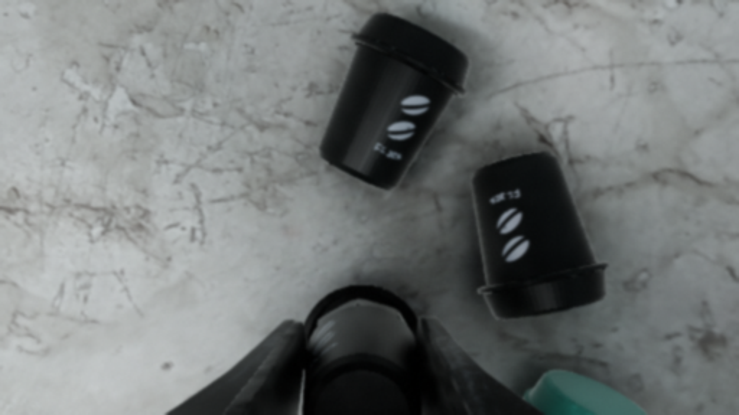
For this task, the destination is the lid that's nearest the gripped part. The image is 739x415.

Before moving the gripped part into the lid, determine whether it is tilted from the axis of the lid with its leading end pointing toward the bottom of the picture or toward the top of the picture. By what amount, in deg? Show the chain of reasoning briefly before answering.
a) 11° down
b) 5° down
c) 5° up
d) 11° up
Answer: Leading end at (363, 351)
30 mm back along its center line: (362, 395)
If it were straight, that would be at (362, 384)
The difference has a component of 10.3 px toward the bottom of the picture
At about 4.37 px/mm, that's 10.3 / 4.37 = 2.4 mm
Its back end leans asin(2.4 / 30) = 5° that way, so its leading end points toward the top of the picture
=> c
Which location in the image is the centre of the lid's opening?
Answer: (362, 346)
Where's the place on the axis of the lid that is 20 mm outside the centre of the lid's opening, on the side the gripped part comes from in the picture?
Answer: (361, 365)
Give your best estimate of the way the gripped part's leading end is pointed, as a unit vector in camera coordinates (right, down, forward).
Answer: [-0.01, -0.08, 1.00]
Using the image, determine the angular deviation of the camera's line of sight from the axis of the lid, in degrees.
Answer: 14
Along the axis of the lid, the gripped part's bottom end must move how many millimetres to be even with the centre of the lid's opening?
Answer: Unclear from nearly end-on: about 0 to 11 mm. A look from the side would help.
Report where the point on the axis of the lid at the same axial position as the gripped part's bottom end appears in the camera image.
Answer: (361, 353)
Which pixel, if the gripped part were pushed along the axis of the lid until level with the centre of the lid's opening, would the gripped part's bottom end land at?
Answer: (363, 344)
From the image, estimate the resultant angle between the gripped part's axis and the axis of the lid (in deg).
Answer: 5
